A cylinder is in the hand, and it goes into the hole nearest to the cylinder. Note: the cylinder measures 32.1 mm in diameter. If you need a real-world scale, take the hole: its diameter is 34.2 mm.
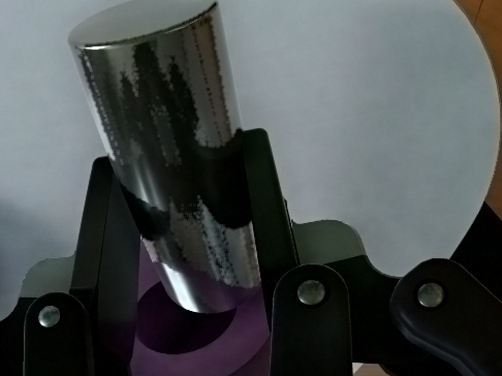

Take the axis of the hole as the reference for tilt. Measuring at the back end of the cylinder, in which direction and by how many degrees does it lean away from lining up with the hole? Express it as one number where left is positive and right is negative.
-3°

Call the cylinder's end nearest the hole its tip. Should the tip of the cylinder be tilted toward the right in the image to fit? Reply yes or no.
yes

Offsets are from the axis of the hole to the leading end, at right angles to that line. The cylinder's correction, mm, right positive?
-13.8 mm

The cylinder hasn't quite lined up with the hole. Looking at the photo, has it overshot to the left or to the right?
It has overshot to the right.

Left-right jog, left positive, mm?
13.8 mm

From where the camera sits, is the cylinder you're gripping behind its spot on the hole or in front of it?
Behind

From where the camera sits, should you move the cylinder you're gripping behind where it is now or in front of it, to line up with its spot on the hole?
In front

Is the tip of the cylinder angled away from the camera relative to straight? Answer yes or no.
yes

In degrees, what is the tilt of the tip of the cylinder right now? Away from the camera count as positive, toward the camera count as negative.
+7°
